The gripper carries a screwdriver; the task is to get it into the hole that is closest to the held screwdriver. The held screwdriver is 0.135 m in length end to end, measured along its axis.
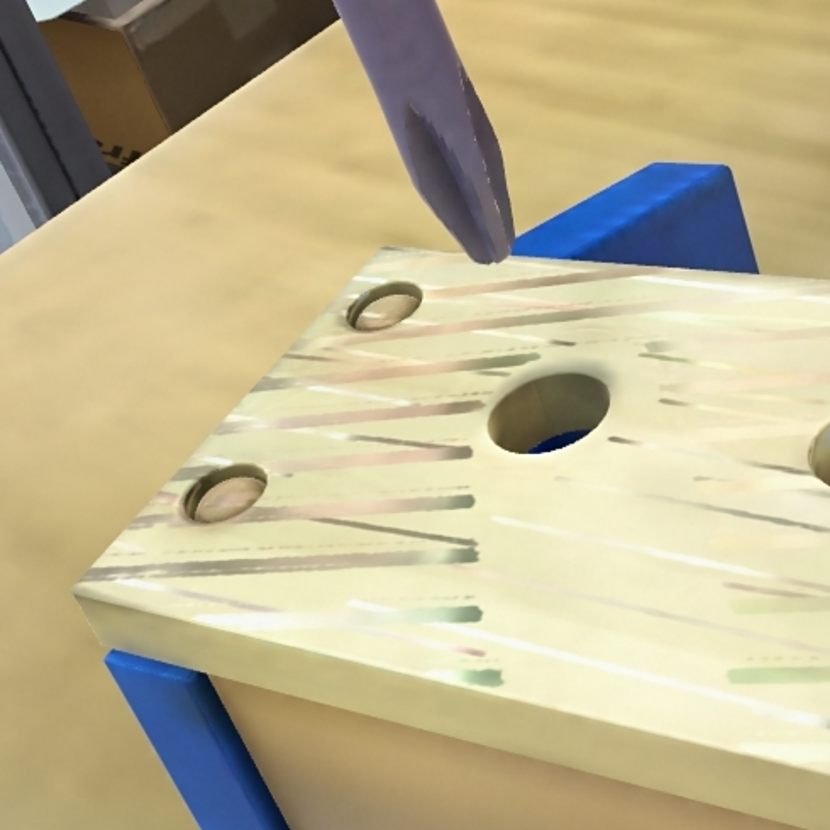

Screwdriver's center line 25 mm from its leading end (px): [412, 62]
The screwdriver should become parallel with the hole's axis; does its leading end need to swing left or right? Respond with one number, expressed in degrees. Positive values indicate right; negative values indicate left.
-3
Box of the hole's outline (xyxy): [488, 372, 609, 452]
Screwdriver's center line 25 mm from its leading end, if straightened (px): [424, 55]
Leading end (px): [496, 254]
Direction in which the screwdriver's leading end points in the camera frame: [0.36, 0.75, 0.55]
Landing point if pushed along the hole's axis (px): [555, 421]
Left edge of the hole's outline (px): [488, 432]
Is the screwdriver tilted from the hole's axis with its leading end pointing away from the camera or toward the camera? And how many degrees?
Away, 1 degree
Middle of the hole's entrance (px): [548, 411]
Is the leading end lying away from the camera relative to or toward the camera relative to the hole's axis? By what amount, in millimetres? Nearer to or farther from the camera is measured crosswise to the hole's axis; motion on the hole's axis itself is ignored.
Toward, 2.4 mm
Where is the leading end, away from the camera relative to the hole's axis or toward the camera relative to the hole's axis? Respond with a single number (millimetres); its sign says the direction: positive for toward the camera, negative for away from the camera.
+2.4
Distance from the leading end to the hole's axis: 2.4 mm
